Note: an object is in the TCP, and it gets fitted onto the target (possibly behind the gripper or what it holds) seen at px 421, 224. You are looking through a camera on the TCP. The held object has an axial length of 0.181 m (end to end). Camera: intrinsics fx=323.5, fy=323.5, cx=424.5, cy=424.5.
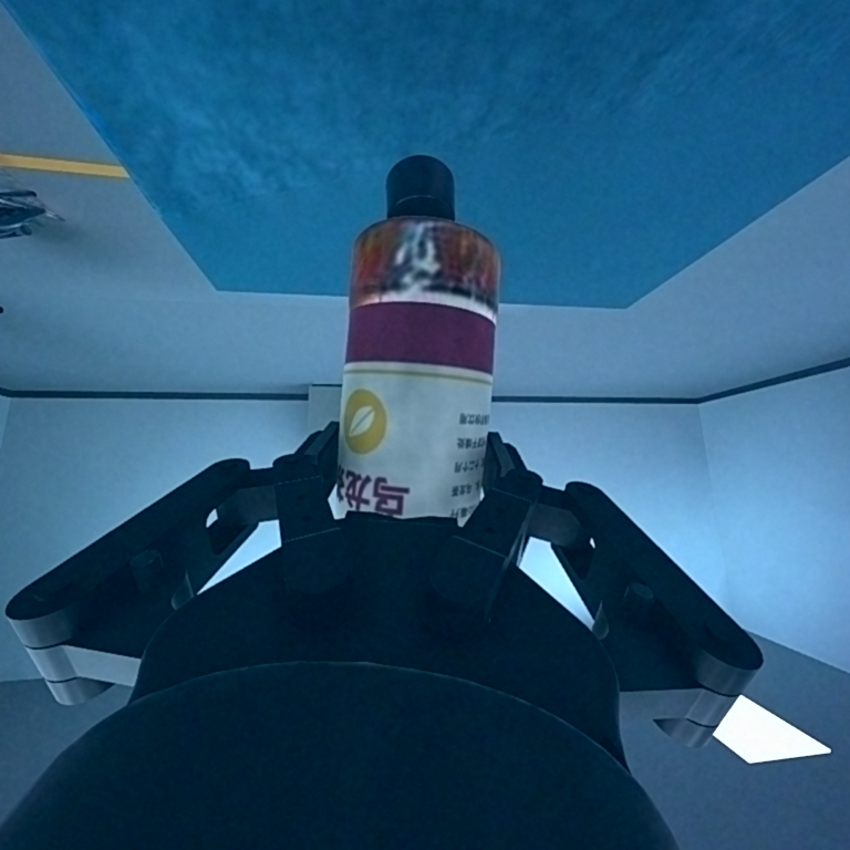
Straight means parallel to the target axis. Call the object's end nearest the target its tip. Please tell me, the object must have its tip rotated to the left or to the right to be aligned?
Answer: To the left.

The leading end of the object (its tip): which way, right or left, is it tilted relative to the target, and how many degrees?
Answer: Right, 6°

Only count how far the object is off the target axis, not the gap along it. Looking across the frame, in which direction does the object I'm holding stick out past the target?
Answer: To the right.

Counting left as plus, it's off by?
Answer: -2 mm

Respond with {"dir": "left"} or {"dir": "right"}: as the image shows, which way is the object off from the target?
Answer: {"dir": "right"}

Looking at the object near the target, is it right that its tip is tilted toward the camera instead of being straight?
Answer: Yes
